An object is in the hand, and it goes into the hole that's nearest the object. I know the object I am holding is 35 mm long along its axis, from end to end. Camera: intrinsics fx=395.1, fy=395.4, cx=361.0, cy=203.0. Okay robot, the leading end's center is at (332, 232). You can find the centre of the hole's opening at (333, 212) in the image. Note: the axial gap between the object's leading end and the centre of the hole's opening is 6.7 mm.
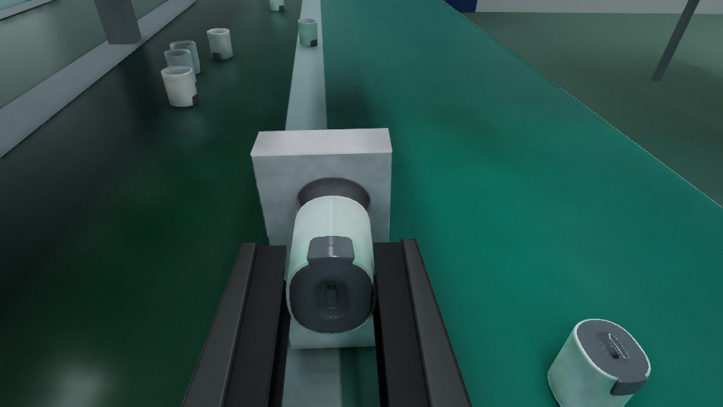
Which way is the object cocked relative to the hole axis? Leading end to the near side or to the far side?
far side
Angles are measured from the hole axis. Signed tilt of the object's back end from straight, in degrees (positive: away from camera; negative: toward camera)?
-8°
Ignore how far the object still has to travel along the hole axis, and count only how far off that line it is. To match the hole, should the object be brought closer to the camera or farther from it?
Closer
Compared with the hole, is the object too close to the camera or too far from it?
Too far
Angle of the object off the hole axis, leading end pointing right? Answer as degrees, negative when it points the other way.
-1
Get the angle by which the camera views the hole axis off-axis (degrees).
38°
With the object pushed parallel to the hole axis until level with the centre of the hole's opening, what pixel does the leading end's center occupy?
(333, 220)
